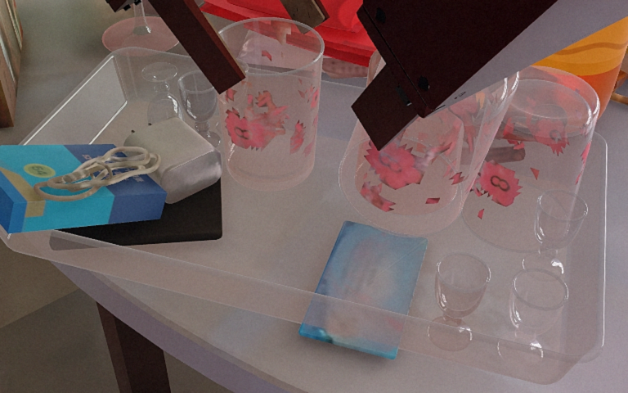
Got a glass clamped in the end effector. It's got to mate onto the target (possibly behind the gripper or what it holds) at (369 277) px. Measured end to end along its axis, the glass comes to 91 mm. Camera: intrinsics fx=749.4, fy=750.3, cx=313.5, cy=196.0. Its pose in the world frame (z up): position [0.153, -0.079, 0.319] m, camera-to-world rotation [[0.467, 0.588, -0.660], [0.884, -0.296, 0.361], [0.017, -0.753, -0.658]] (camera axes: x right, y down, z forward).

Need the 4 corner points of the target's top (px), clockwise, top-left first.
(344, 218), (429, 238), (398, 348), (300, 322)
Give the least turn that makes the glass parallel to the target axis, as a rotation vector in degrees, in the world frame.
[2, -14, 0]
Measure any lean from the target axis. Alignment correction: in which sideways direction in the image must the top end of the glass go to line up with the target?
Left
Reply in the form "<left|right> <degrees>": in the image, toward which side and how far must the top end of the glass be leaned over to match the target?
left 10
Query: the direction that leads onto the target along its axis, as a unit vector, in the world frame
[0.00, 0.00, -1.00]
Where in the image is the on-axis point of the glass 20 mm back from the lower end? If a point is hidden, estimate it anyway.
(411, 160)
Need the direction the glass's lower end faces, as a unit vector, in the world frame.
[-0.25, -0.04, -0.97]
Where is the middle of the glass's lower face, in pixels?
(401, 184)
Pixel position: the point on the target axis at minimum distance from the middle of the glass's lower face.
(376, 196)
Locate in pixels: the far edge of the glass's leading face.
(407, 137)
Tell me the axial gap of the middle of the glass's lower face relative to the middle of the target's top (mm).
61
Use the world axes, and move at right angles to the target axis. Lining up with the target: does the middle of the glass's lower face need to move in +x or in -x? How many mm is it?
3 mm +x
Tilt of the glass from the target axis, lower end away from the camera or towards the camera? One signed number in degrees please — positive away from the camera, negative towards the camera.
10
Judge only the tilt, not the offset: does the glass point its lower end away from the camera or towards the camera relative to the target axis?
away
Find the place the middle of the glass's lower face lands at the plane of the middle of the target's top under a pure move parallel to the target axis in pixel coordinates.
(391, 265)
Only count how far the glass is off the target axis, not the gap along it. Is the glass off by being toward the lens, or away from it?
Away from the lens, 12 mm.
